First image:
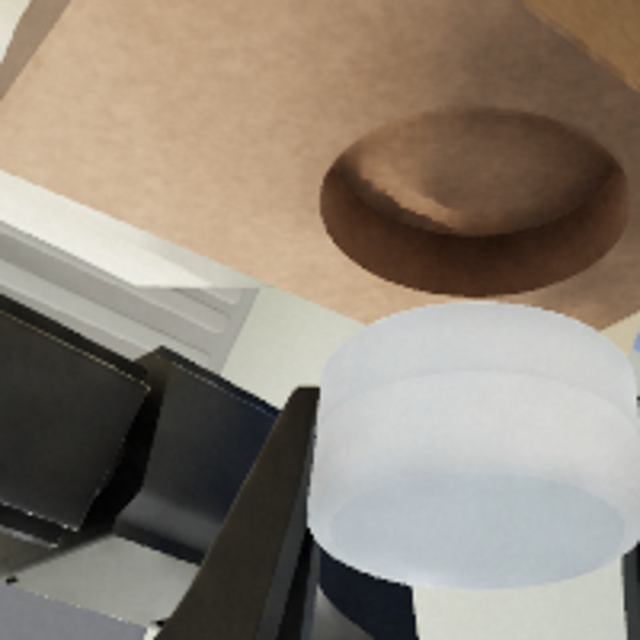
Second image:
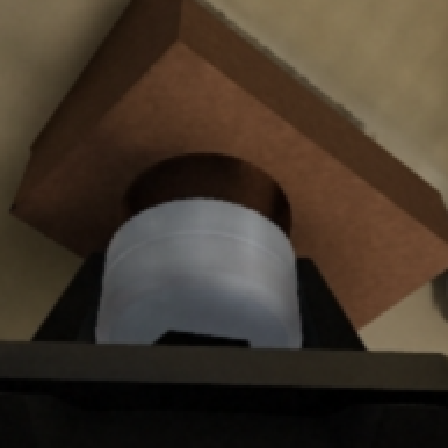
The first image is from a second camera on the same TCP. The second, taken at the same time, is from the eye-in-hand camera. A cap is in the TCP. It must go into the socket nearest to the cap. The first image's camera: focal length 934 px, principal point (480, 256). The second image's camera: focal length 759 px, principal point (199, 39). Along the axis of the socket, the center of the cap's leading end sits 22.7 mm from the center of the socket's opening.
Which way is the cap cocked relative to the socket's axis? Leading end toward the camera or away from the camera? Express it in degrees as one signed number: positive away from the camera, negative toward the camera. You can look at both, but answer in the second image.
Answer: -4
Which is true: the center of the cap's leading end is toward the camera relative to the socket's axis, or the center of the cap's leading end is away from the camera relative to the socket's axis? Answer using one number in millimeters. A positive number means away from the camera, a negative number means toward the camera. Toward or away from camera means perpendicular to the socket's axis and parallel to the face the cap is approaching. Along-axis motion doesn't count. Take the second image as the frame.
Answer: -8.1
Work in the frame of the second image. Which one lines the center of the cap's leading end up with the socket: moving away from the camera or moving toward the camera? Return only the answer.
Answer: Away
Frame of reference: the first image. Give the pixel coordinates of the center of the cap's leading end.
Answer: (477, 389)
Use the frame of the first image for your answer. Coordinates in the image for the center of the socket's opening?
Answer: (475, 215)
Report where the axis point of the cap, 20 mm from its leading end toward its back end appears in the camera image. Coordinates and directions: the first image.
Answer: (477, 536)
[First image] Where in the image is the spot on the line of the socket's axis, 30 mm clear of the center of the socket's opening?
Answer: (476, 413)
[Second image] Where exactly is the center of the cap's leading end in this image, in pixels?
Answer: (200, 265)
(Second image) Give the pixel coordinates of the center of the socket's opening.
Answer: (205, 222)
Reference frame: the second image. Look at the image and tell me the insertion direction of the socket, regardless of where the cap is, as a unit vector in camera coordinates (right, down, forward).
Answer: [0.03, -0.48, 0.88]
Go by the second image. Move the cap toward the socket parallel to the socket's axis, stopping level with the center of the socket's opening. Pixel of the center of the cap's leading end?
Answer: (203, 196)
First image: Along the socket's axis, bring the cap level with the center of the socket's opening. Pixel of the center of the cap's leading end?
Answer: (477, 248)
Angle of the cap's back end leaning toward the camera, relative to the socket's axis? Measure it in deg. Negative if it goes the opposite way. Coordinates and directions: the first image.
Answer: 4
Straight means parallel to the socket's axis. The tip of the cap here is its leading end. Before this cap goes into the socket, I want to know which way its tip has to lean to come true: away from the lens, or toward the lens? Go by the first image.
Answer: Toward the lens
